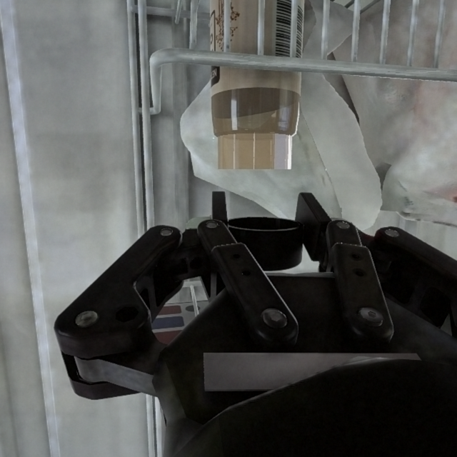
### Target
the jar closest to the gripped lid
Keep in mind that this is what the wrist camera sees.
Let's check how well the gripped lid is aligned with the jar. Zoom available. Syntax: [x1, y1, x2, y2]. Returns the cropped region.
[160, 120, 350, 310]
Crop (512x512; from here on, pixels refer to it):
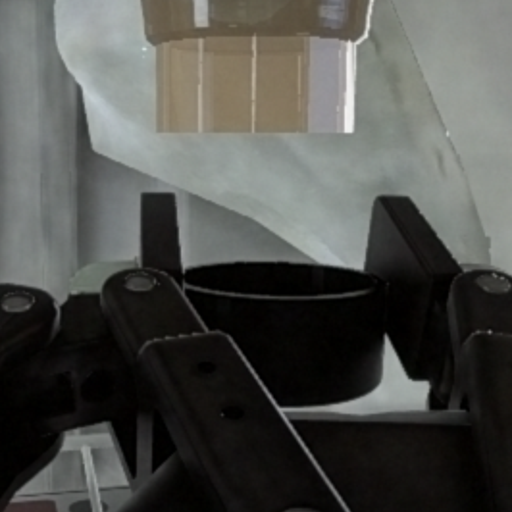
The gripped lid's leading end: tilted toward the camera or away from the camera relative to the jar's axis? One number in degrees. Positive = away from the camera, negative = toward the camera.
0
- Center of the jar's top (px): [253, 133]
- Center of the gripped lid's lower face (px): [276, 277]
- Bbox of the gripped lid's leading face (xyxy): [166, 260, 388, 299]
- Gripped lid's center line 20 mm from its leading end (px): [273, 373]
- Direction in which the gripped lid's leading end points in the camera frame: [0.01, -0.98, -0.19]
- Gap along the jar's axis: 28 mm
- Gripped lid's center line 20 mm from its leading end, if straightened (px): [272, 372]
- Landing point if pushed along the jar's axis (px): [280, 134]
